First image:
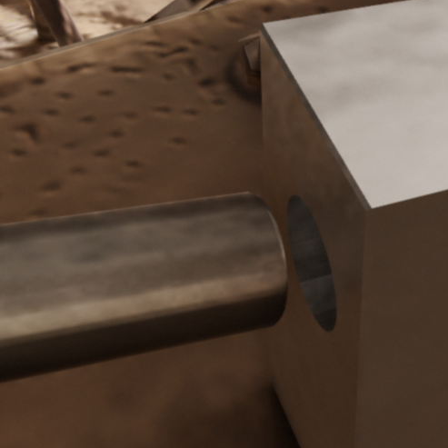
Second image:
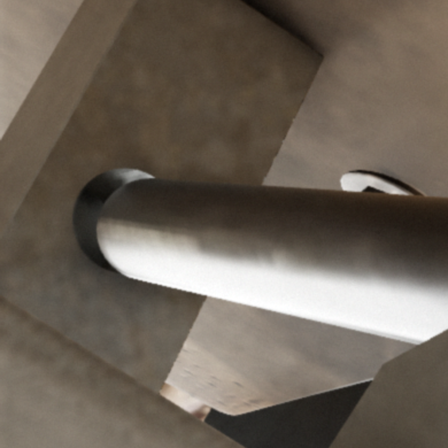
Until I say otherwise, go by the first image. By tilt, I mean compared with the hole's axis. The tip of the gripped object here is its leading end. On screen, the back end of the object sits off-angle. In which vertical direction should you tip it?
Down

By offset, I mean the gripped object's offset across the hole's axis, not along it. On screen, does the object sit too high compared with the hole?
Yes

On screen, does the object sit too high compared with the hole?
Yes

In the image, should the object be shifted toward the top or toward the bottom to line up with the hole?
Toward the bottom

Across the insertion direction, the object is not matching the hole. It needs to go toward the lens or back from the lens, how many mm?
Toward the lens, 0.7 mm.

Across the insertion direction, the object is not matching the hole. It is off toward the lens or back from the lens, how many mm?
Back from the lens, 0.7 mm.

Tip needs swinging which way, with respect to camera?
Toward the camera.
